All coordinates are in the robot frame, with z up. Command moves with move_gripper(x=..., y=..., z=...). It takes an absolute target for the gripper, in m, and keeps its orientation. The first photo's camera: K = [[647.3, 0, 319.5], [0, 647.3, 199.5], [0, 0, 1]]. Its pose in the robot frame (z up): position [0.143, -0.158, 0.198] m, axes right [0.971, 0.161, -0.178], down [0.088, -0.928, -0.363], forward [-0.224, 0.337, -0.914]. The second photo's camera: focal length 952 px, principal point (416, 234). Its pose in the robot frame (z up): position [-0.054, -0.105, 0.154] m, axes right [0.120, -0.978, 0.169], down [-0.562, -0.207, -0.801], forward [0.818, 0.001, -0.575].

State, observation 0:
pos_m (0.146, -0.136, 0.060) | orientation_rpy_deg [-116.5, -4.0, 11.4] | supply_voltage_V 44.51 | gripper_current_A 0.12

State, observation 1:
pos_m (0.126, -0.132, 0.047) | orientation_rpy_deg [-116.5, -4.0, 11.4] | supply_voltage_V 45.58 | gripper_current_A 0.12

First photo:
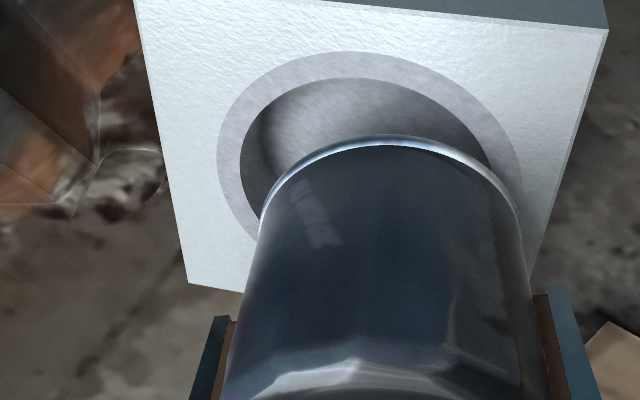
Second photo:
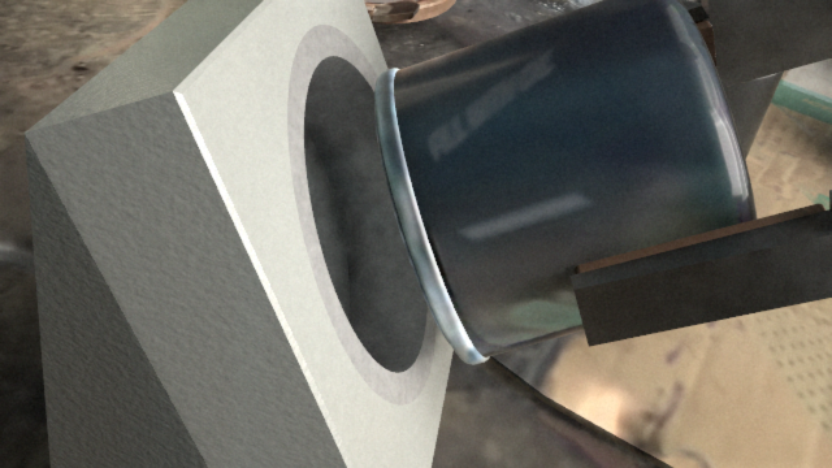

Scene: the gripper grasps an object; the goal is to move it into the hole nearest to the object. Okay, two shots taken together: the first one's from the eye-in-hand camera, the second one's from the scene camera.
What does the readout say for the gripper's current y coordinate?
-0.132
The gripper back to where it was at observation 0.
move_gripper(x=0.146, y=-0.136, z=0.060)
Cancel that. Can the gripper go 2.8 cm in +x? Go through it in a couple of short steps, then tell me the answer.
Now at (0.126, -0.132, 0.047)
Move by (0.028, 0.000, 0.000)
x: 0.126 + 0.028 = 0.154
y: -0.132 + 0.000 = -0.132
z: 0.047 + 0.000 = 0.047
Answer: move_gripper(x=0.154, y=-0.132, z=0.047)
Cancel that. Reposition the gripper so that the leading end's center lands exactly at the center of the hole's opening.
move_gripper(x=0.118, y=-0.121, z=0.051)
